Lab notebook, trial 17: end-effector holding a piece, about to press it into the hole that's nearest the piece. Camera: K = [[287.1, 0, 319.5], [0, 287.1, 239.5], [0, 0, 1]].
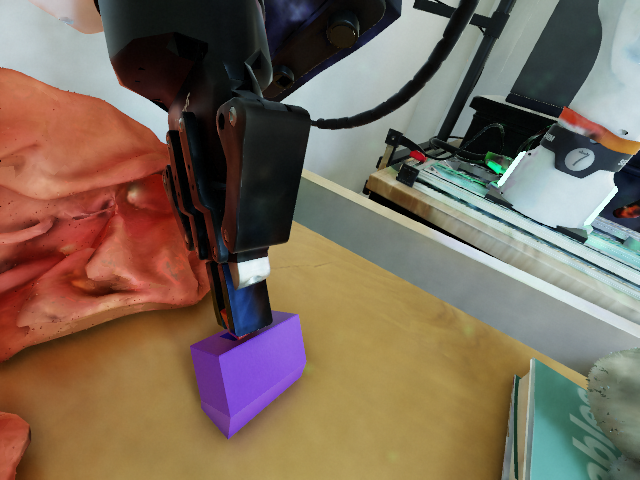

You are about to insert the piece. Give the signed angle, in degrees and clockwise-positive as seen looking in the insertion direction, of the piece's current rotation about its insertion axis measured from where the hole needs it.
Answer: +13°
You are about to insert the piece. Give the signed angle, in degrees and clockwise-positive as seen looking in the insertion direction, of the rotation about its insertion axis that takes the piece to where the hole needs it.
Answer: -13°
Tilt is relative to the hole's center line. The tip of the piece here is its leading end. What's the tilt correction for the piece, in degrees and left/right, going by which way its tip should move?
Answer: 11° left
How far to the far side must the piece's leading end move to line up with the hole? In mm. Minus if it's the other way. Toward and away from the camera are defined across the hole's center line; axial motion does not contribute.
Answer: 8.0
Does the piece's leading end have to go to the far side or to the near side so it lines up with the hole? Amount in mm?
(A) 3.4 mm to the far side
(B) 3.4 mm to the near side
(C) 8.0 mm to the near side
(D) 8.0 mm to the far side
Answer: D
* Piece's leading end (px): (245, 329)
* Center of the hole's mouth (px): (238, 332)
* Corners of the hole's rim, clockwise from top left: (218, 336), (241, 325), (257, 329), (234, 341)
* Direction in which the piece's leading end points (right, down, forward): [0.30, 0.93, 0.22]
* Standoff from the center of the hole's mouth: 3.7 mm
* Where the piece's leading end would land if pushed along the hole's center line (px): (247, 335)
